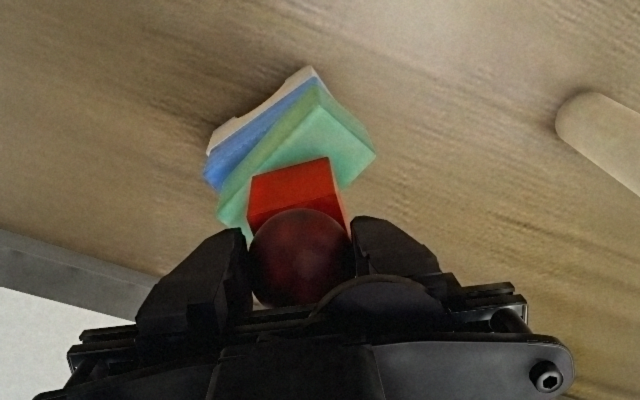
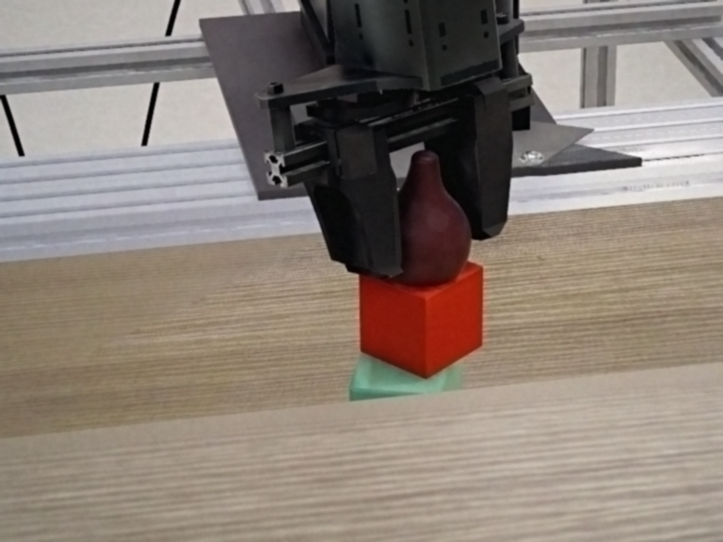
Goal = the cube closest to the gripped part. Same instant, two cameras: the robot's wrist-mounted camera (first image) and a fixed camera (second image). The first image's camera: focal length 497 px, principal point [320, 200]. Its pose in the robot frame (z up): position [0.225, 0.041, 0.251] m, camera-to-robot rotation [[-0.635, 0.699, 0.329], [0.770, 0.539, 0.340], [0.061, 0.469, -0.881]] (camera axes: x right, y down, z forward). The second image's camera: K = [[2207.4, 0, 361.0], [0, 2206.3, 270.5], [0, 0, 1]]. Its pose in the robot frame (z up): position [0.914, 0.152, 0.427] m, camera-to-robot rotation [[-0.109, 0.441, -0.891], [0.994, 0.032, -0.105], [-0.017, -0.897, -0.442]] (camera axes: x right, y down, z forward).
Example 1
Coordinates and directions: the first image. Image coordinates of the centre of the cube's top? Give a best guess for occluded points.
[302, 242]
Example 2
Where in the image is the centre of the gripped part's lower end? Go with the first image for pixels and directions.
[300, 245]
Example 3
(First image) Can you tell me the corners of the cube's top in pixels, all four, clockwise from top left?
[242, 217], [334, 191], [358, 265], [272, 289]
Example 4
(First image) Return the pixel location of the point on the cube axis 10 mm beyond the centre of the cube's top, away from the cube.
[303, 260]
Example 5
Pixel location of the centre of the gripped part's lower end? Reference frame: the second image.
[418, 264]
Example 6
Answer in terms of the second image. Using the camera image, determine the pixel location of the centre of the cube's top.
[420, 269]
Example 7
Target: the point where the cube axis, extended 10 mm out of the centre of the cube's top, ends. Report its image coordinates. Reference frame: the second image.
[420, 240]
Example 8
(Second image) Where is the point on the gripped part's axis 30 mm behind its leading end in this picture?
[423, 180]
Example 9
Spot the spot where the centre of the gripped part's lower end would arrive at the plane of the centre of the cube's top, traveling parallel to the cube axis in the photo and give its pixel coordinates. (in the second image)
[418, 269]
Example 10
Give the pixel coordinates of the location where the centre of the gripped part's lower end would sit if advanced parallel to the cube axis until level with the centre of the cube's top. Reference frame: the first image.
[300, 242]
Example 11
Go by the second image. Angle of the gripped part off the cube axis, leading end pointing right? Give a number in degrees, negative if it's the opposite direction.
-3.4
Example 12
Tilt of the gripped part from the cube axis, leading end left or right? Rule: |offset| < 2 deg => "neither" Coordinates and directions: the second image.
left
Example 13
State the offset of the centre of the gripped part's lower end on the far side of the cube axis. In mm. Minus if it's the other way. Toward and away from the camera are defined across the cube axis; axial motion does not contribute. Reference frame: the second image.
-0.3
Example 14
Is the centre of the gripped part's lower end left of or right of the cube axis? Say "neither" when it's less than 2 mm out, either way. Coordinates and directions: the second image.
neither
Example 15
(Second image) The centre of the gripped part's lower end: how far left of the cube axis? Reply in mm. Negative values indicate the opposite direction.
0.6
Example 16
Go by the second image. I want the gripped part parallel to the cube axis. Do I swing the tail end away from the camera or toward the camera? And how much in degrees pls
away, 3.9 deg
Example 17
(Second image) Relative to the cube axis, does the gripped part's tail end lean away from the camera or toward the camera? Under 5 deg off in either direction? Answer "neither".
neither
